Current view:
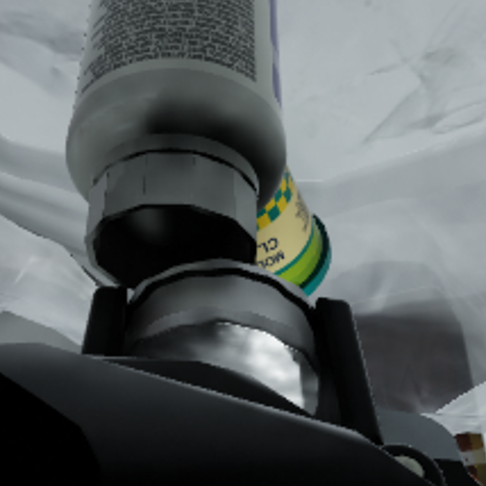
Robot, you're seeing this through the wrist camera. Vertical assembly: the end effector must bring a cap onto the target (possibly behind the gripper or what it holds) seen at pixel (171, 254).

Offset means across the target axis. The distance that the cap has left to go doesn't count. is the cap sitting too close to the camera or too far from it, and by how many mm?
too far from the camera, 12.3 mm
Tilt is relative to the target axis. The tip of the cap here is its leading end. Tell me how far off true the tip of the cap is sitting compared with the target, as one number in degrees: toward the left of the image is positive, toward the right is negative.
-2°
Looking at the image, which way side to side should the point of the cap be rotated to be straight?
Left
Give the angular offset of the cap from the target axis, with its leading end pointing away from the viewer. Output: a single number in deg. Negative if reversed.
17
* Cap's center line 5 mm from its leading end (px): [218, 353]
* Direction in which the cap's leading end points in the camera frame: [0.06, -0.60, 0.80]
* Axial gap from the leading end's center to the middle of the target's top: 10.9 mm
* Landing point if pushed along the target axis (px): [219, 287]
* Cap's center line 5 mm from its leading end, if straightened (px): [218, 358]
